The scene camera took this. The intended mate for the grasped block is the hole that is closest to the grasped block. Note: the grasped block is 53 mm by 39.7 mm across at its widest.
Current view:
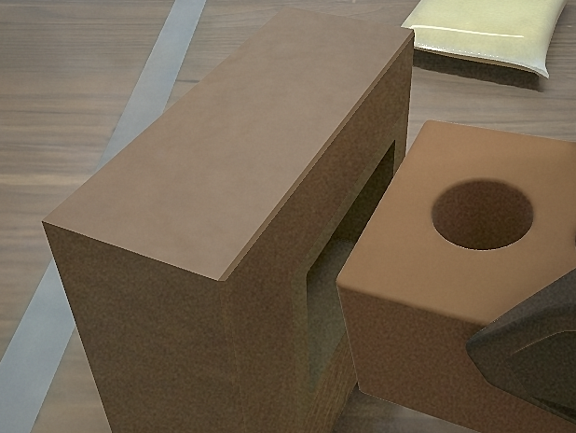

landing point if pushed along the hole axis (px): (349, 239)
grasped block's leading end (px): (392, 252)
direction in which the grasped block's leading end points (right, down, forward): [-0.88, -0.20, 0.44]
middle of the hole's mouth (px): (354, 262)
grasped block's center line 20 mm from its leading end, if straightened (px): (476, 277)
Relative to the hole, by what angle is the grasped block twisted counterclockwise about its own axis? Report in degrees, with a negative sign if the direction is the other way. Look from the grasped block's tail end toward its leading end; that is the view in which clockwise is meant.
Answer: 7
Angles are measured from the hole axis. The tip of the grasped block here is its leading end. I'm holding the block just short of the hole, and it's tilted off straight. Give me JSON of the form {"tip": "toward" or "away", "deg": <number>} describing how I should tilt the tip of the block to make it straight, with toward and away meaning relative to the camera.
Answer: {"tip": "toward", "deg": 5}
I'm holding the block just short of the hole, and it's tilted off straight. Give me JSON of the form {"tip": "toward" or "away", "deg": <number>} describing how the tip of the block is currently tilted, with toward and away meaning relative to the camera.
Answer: {"tip": "away", "deg": 5}
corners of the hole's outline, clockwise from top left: (395, 138), (388, 253), (309, 395), (305, 274)
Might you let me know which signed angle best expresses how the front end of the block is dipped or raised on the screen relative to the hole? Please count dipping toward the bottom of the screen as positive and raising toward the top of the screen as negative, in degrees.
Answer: +2°
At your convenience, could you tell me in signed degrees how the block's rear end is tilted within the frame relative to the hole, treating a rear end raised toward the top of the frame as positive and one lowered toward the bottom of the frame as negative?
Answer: +2°
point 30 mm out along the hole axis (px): (471, 298)
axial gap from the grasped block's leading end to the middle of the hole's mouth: 10.9 mm
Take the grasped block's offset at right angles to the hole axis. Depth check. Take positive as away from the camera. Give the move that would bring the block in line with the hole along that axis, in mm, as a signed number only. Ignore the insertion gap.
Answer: +10.1
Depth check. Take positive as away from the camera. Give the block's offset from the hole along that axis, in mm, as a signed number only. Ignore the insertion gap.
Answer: -10.1
